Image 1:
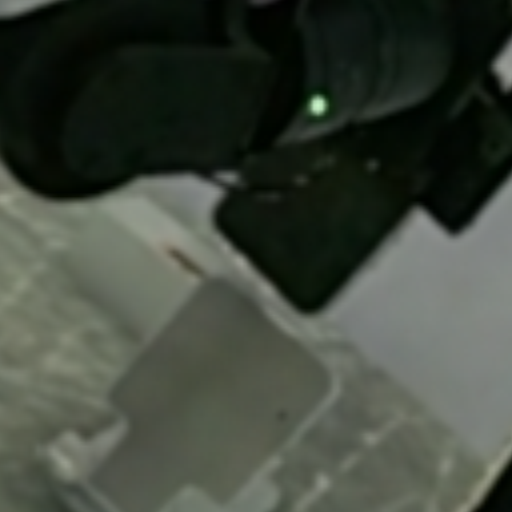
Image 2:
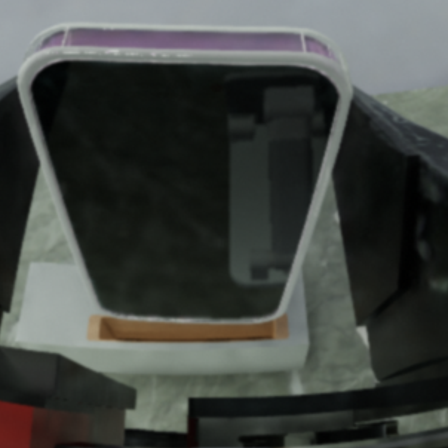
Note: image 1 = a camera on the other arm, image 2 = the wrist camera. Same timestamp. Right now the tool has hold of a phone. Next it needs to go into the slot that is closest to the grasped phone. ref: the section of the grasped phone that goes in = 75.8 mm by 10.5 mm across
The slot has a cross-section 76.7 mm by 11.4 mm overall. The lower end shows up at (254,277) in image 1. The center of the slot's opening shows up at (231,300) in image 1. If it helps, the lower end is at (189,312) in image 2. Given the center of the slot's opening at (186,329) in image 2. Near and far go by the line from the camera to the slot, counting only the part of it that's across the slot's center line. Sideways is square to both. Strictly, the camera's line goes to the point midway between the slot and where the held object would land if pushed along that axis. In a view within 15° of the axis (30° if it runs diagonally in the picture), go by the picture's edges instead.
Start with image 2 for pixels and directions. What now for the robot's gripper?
Tilt the phone's top 5° left, pivoting on its lower end. Move the phone 3.3 mm left and 1.3 mm to the near side. Then push it straight in.
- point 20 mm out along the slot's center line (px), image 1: (252,267)
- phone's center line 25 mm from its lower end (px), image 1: (286,239)
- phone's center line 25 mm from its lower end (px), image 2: (188,289)
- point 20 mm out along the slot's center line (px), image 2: (181,313)
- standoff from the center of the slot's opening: 15.9 mm
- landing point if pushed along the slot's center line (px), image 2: (192,325)
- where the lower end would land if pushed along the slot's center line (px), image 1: (237,303)
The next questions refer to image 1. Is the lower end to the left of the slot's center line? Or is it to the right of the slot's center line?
right
